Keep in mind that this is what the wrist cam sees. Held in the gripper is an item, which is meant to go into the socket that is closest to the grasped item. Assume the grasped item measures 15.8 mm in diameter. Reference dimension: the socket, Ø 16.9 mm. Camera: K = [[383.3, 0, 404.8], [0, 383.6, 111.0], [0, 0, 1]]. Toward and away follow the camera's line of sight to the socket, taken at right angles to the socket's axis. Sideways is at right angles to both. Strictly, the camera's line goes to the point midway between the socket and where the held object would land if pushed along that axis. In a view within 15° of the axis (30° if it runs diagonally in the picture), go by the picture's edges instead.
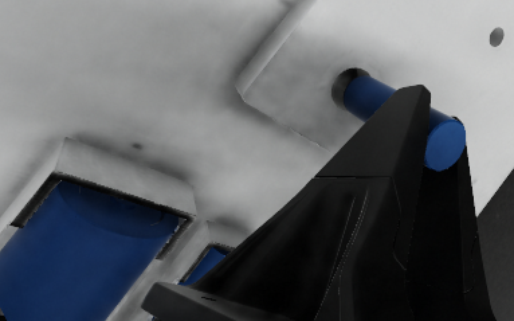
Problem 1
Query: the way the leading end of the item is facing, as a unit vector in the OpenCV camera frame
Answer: [-0.57, -0.32, 0.75]
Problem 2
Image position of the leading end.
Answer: [361, 95]
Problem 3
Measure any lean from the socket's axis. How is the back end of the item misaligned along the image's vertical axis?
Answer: Tilted up
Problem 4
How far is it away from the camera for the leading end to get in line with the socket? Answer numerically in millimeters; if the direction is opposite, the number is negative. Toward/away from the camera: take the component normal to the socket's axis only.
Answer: -3
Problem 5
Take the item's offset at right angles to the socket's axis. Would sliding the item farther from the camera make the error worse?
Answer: Yes
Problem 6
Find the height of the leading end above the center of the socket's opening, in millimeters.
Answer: 2 mm
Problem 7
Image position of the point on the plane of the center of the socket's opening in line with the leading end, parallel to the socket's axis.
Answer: [359, 93]
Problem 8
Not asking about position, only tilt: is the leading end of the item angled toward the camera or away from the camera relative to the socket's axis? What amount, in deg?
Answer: 0 degrees
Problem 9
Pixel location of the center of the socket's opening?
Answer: [352, 89]
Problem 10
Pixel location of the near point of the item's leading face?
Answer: [347, 84]
